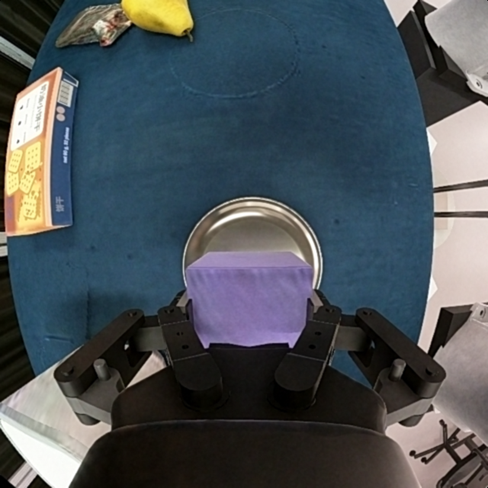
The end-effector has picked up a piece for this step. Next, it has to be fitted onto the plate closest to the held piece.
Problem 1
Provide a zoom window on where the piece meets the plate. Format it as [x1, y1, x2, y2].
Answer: [140, 150, 380, 390]
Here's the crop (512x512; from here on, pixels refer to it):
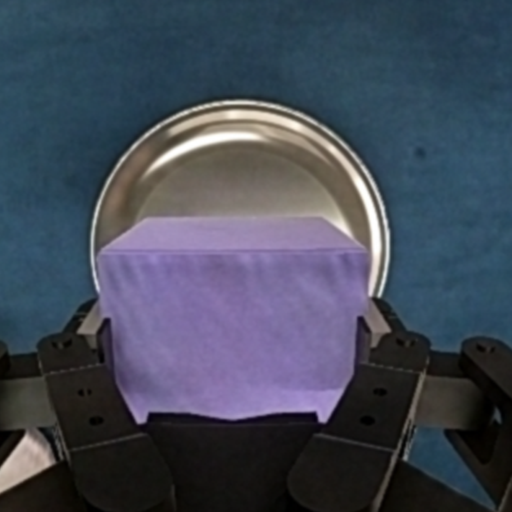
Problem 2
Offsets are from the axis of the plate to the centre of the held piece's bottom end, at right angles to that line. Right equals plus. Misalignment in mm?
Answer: -1.6 mm
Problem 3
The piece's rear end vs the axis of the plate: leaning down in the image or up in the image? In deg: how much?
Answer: 0°
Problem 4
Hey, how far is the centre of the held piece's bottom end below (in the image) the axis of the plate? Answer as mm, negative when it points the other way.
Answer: +14.4
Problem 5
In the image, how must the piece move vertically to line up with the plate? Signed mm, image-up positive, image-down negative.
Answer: +14.4 mm
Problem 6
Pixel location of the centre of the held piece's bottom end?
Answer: (235, 307)
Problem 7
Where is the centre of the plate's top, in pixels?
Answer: (239, 261)
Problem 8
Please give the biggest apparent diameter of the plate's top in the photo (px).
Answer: 250 px
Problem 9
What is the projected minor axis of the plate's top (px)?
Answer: 242 px
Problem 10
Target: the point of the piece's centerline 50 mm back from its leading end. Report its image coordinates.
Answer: (236, 356)
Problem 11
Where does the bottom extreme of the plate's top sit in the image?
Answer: (238, 377)
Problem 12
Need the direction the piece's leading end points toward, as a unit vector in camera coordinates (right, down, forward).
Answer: [0.02, -0.09, 1.00]
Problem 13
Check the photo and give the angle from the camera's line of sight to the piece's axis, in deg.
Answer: 17°
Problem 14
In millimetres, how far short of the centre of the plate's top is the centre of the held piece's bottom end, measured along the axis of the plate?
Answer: Can't tell exactly when looking along the axis: about 11 to 34 mm. A side view would help.
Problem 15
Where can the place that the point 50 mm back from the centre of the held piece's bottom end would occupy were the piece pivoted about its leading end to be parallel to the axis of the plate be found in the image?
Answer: (234, 356)
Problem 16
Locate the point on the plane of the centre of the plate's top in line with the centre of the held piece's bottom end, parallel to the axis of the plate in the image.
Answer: (235, 293)
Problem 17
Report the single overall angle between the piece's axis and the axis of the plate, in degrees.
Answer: 1°
